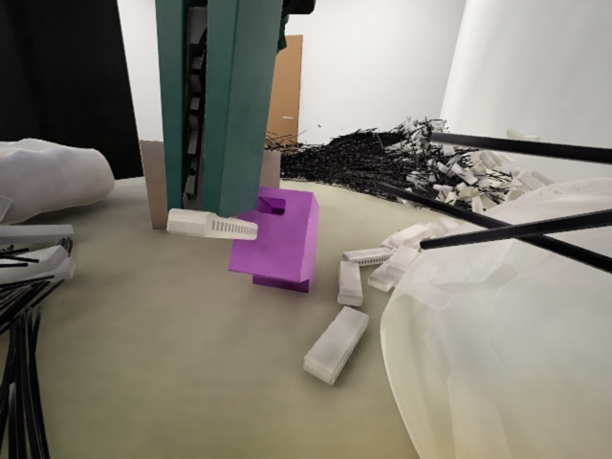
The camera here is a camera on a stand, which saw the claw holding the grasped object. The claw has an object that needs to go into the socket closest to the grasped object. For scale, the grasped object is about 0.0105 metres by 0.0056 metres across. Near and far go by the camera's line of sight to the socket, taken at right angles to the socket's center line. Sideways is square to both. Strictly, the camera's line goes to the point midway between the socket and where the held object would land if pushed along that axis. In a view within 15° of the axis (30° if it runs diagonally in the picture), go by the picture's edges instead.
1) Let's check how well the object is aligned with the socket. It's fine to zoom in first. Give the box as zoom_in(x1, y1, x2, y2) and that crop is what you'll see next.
zoom_in(160, 150, 310, 300)
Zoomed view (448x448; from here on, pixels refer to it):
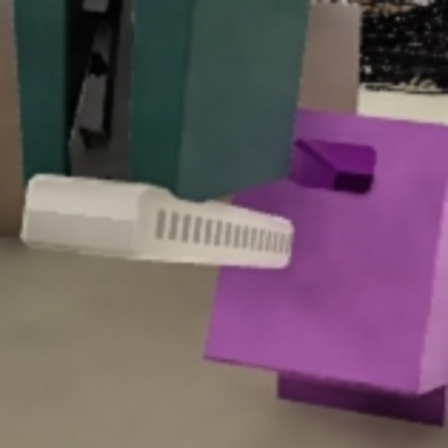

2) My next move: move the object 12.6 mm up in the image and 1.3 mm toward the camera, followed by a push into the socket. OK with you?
Not yet. Swing the object's back end 4° up in the image, pivoting on its leading end. Then make that move, and slide it straight in.
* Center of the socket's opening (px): (331, 165)
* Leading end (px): (250, 240)
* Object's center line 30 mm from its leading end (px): (99, 217)
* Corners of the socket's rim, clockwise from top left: (294, 137), (378, 146), (370, 195), (285, 184)
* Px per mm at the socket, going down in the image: 7.9
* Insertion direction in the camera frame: [0.15, 0.14, 0.98]
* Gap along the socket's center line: 7.7 mm
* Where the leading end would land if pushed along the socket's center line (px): (274, 248)
